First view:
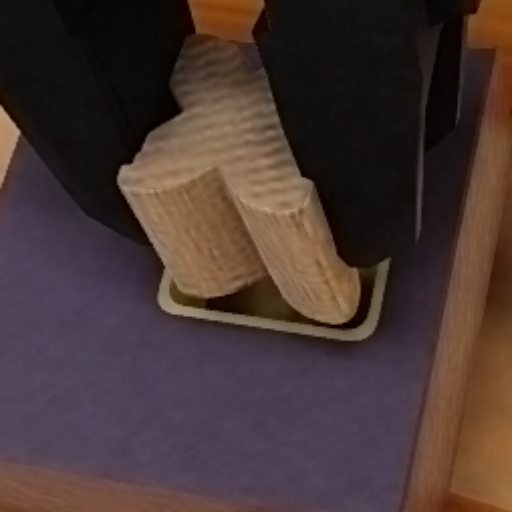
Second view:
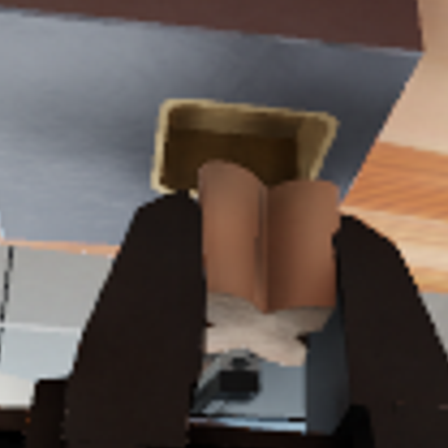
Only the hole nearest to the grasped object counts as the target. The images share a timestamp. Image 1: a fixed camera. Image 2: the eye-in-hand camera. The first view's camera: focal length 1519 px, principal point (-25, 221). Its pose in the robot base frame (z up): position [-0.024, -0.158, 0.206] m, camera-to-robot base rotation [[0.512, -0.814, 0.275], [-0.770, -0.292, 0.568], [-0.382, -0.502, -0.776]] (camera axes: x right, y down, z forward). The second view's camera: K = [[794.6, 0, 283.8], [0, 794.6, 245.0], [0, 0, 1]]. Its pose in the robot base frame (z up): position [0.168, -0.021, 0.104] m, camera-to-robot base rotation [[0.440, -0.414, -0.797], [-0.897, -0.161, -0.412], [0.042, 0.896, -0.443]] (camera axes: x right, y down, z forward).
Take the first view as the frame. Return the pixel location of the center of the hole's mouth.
(283, 228)
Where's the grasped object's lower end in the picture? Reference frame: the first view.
(288, 230)
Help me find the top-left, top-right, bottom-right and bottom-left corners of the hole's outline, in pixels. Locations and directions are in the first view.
(212, 136), (405, 146), (364, 332), (162, 308)
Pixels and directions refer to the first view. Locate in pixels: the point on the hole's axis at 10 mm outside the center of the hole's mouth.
(267, 191)
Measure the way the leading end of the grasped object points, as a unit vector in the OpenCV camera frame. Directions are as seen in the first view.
[0.41, 0.56, 0.72]
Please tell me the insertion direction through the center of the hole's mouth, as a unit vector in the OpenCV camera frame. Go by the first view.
[0.38, 0.50, 0.78]
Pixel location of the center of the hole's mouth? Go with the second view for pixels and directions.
(241, 156)
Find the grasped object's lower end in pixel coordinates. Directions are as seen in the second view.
(257, 209)
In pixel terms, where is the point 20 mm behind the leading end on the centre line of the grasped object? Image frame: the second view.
(256, 307)
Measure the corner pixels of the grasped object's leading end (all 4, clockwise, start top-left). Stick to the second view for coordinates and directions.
(203, 157), (345, 181), (301, 253), (177, 235)
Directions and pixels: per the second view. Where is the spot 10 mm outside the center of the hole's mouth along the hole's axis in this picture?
(242, 204)
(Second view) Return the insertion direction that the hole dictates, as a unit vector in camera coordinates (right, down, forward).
[-0.04, -0.90, 0.44]
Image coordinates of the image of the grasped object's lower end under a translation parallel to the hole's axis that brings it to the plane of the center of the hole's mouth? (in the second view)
(256, 171)
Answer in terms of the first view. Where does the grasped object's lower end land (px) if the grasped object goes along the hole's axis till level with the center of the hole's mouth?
(301, 260)
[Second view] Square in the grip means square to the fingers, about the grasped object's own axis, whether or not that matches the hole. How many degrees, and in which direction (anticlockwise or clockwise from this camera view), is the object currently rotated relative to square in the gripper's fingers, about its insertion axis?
3°, clockwise
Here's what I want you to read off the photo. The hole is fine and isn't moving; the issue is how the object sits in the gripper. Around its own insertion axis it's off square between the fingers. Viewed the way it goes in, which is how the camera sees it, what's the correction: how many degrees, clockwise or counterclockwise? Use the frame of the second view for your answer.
3 degrees counterclockwise
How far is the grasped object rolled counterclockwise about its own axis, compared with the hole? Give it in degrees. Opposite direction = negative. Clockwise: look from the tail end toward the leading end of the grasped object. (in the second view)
-5
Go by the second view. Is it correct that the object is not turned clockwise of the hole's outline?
No
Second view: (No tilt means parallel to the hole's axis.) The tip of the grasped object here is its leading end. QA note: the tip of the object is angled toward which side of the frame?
Right
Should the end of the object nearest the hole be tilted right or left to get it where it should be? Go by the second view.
left
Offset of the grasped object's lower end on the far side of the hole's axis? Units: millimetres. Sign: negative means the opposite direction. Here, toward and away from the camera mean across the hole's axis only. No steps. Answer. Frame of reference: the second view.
5.3
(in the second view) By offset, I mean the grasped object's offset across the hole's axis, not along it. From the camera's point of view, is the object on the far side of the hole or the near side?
The far side
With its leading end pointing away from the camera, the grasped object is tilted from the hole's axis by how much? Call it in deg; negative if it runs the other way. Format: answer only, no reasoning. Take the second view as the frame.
4
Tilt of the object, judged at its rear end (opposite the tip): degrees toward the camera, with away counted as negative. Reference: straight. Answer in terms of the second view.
4°
